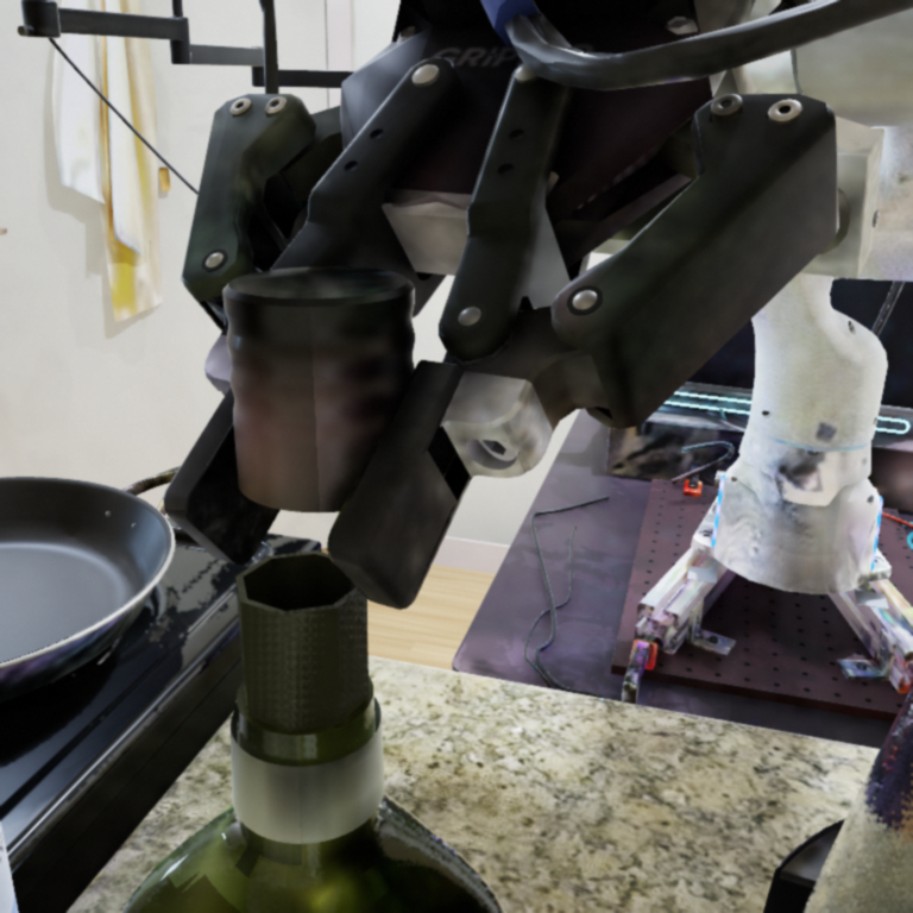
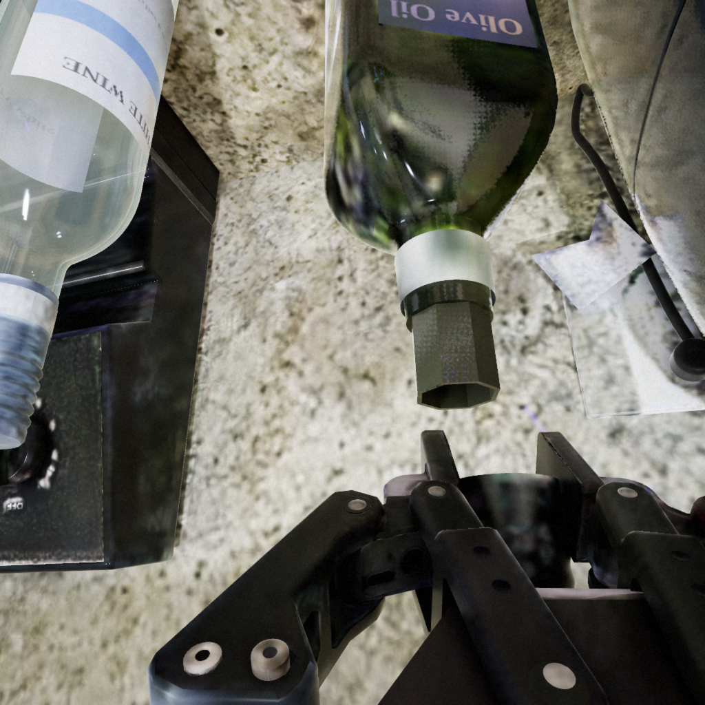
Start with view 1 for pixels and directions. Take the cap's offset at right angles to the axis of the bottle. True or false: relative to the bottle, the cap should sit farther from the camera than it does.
True

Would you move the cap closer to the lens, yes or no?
No

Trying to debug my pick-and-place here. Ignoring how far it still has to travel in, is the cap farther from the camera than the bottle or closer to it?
Closer

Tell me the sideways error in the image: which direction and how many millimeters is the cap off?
Right, 5.7 mm

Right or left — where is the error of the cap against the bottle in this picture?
Right
